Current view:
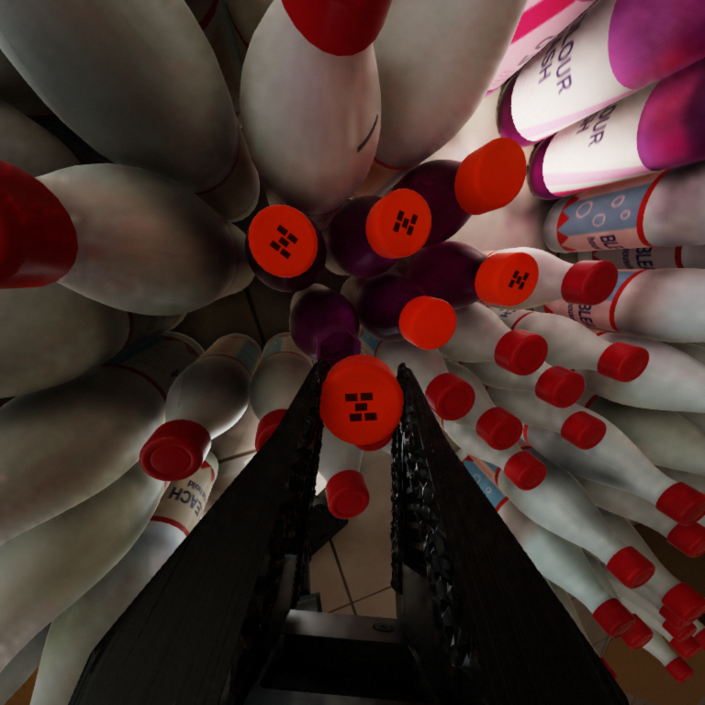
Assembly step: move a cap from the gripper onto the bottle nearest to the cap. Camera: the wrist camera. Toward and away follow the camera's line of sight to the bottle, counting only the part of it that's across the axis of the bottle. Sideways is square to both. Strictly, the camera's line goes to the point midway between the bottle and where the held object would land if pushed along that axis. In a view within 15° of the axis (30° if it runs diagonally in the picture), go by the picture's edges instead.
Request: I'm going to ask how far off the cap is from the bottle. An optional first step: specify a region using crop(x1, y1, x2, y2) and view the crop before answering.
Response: crop(290, 300, 460, 470)
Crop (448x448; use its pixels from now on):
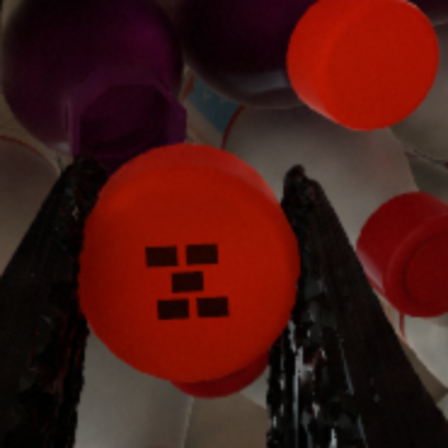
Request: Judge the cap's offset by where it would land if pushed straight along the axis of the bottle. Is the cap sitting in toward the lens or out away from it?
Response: out
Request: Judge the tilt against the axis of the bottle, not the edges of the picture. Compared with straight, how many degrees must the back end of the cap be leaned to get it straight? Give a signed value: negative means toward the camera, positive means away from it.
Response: +15.5°
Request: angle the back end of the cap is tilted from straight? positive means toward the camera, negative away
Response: +15.5°
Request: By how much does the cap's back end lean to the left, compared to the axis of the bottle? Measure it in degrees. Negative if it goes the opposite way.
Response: 8.1
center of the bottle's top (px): (130, 133)
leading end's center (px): (186, 242)
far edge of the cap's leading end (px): (229, 327)
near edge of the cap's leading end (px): (140, 153)
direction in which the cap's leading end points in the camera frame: [0.02, -0.15, 0.99]
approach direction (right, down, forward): [-0.22, -0.31, 0.92]
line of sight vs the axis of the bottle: 20.7°
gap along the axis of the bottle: 38.0 mm
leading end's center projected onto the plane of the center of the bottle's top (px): (138, 156)
